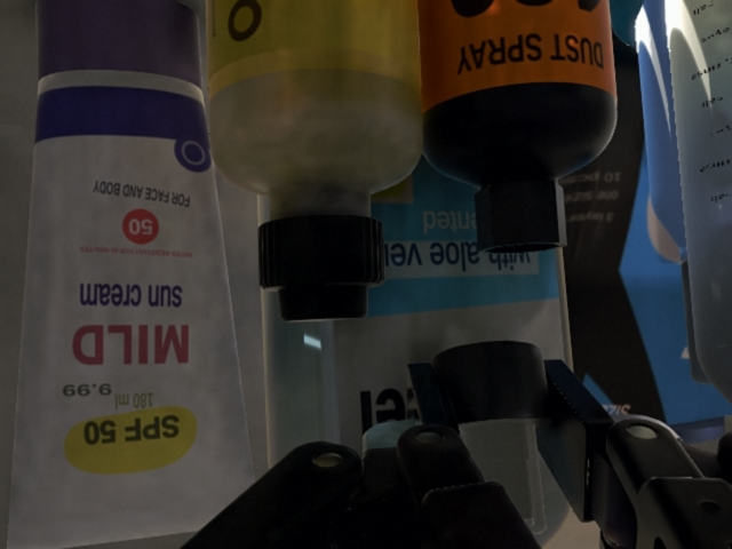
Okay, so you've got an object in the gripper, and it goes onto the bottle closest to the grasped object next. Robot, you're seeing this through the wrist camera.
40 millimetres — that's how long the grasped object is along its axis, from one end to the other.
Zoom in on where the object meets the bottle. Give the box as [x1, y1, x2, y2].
[250, 110, 650, 510]
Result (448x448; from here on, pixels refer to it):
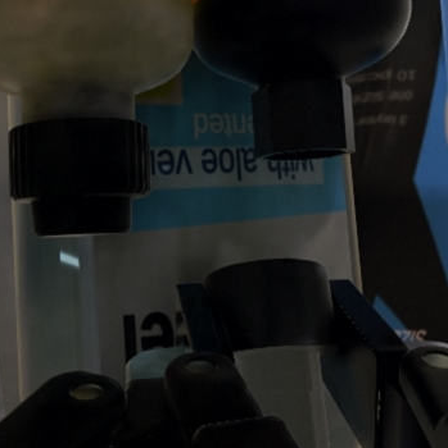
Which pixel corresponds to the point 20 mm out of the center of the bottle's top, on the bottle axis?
(311, 249)
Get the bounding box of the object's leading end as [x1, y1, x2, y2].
[202, 257, 326, 288]
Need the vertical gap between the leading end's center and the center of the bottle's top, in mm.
25
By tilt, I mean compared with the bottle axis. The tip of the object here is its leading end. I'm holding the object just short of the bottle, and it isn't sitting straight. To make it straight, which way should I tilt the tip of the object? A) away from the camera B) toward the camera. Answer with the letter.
B
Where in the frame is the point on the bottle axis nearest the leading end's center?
(313, 271)
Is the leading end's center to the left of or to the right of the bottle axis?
left
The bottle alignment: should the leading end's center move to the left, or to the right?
right
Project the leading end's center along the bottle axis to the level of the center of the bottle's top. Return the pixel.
(256, 158)
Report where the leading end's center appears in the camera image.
(263, 273)
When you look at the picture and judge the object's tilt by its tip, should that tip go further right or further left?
The tip should go further right.
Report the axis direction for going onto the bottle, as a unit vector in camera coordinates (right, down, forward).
[-0.05, -0.99, 0.09]
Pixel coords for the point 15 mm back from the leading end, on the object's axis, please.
(272, 345)
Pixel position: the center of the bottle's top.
(305, 155)
